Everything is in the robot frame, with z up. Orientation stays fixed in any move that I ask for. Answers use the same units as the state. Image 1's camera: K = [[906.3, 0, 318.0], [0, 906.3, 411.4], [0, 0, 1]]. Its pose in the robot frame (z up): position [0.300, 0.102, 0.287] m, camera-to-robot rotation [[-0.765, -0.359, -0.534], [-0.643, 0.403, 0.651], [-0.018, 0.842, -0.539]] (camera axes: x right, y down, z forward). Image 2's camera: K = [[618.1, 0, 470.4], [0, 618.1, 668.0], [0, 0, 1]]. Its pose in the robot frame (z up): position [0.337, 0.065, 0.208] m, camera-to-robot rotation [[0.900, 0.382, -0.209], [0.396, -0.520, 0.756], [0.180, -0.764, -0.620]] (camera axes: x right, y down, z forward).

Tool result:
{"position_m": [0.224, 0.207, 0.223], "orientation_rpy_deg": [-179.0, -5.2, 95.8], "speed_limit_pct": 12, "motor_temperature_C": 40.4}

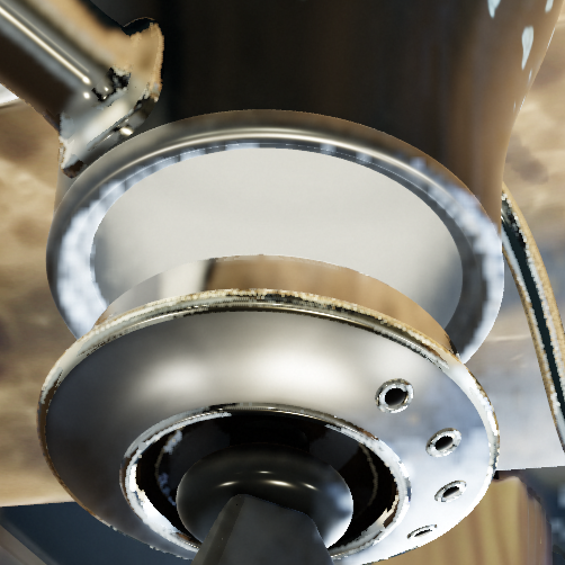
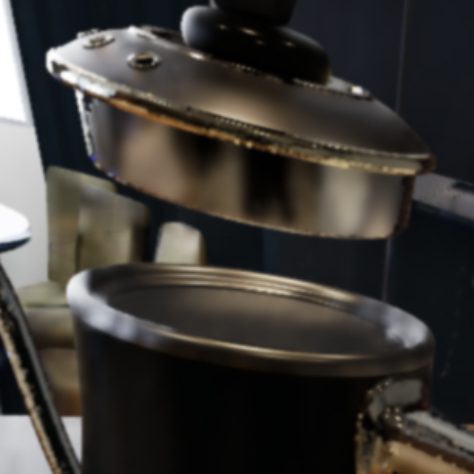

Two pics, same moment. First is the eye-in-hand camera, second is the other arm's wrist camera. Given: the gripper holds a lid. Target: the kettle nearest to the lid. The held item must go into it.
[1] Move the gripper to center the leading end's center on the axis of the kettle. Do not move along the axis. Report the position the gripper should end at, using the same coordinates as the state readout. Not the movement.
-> [0.222, 0.211, 0.223]

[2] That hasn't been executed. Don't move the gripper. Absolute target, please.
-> [0.224, 0.207, 0.223]
